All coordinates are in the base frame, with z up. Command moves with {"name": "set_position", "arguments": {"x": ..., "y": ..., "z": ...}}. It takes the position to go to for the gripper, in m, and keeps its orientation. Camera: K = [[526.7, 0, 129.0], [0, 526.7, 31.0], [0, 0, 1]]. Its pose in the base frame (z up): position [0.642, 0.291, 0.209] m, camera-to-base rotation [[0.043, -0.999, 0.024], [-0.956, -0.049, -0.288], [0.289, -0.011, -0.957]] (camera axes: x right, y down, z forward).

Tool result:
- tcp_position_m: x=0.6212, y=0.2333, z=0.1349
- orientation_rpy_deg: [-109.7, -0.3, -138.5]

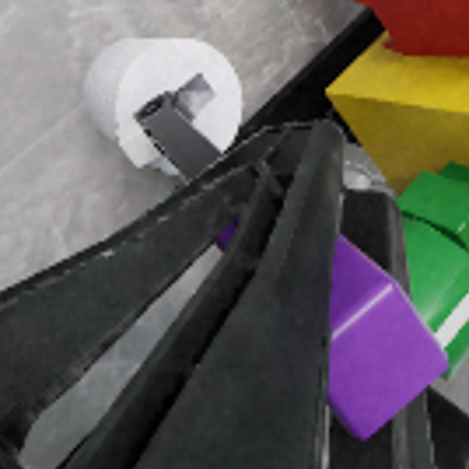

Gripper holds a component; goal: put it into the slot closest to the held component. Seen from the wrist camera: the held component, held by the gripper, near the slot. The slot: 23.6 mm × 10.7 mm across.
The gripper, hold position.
{"name": "set_position", "arguments": {"x": 0.6212, "y": 0.2333, "z": 0.1349}}
